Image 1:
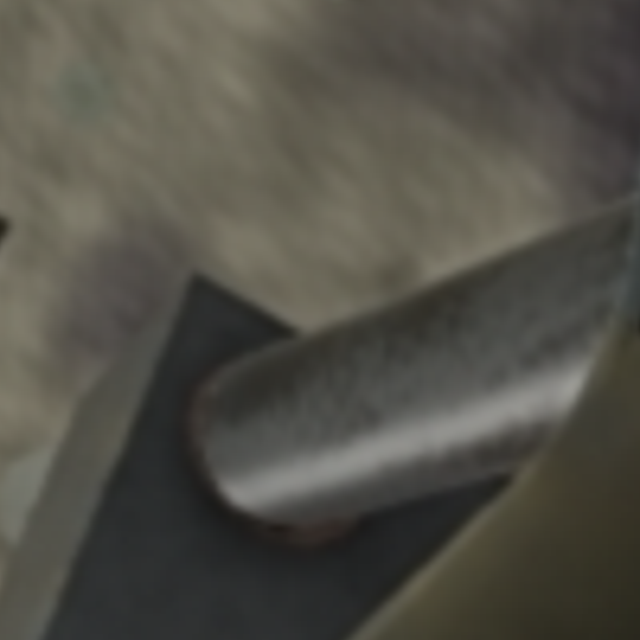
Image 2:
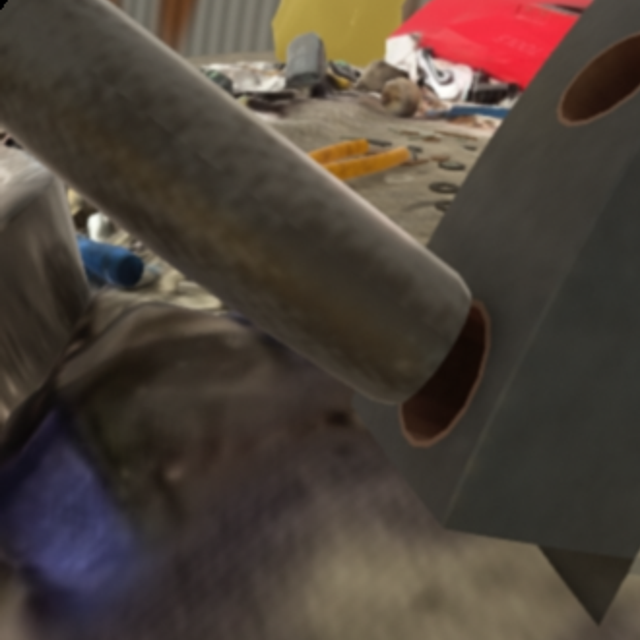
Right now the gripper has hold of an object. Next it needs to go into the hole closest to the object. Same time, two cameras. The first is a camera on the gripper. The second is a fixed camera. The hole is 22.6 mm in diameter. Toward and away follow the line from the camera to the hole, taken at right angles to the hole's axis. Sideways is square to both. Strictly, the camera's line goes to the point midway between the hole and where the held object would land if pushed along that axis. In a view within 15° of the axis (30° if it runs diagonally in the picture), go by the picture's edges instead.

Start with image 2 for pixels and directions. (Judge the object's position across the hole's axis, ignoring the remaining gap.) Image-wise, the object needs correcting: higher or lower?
Lower
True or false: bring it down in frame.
True
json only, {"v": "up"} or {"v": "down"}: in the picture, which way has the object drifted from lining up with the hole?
{"v": "up"}
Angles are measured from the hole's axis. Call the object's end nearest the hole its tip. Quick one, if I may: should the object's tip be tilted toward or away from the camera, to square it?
Away
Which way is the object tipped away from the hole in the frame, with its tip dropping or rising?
dropping
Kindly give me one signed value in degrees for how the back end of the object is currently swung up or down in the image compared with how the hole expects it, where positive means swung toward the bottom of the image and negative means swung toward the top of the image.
-10°
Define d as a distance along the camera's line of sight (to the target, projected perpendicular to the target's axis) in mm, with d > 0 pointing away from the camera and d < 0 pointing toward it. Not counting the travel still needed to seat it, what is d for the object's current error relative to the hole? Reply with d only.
-2.7
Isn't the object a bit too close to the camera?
Yes
